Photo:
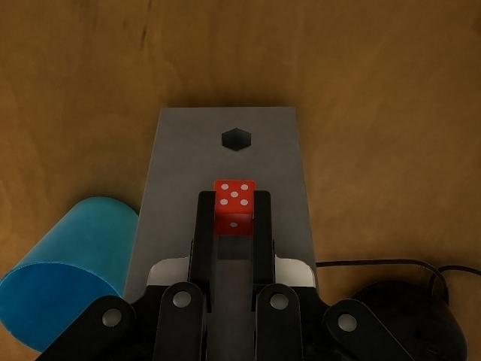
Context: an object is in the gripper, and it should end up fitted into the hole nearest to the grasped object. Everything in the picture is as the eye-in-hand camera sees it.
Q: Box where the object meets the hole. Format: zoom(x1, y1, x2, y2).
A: zoom(170, 180, 310, 320)
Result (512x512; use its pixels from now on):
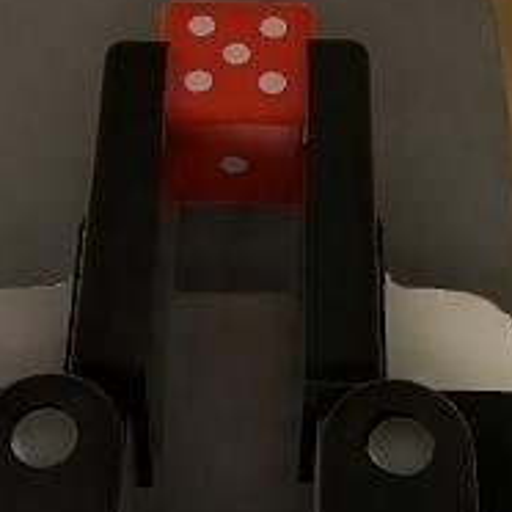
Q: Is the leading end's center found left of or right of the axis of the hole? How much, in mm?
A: 0 mm
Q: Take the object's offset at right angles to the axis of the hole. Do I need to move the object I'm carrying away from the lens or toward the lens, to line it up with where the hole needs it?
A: I need to move it away from the lens.
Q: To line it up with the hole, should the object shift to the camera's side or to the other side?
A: the other side
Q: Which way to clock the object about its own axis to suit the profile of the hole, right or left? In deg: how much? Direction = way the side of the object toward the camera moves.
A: 1° right
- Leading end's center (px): (236, 148)
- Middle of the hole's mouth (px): (238, 222)
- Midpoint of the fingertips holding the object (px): (236, 99)
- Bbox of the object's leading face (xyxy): [158, 89, 309, 211]
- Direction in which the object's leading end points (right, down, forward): [-0.01, 0.67, 0.74]
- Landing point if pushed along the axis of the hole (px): (240, 246)
